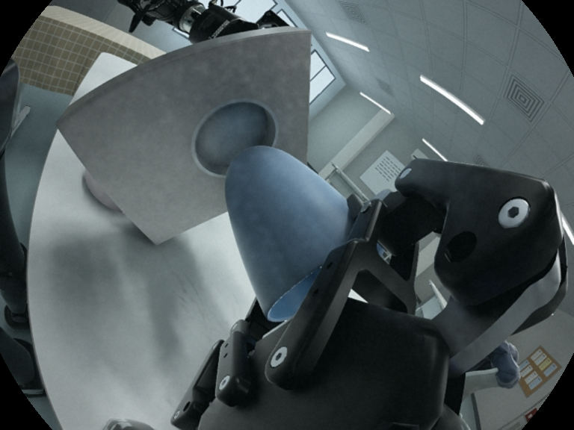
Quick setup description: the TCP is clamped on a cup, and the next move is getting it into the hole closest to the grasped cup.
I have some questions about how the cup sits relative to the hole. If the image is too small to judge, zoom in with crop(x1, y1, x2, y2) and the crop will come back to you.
crop(70, 80, 320, 330)
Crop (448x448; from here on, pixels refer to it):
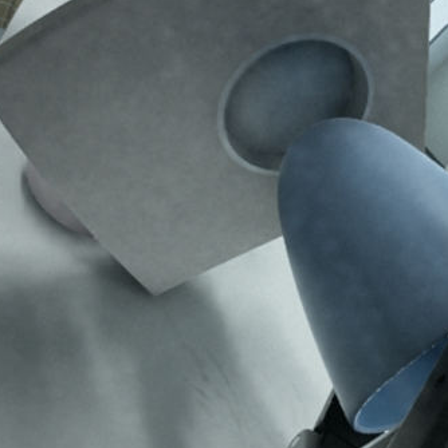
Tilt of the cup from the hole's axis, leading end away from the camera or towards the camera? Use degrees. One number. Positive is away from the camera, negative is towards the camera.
+5
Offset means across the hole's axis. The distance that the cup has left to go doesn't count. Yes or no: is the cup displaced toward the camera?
No
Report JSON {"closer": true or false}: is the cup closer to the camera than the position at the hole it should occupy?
{"closer": false}
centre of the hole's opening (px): (299, 110)
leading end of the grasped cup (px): (330, 162)
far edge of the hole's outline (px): (328, 155)
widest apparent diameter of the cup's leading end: 105 px
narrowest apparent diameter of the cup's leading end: 79 px
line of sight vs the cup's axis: 41°
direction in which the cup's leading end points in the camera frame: [-0.46, -0.68, 0.57]
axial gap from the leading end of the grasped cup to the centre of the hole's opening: 3.2 mm
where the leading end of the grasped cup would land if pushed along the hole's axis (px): (327, 158)
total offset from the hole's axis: 32.1 mm
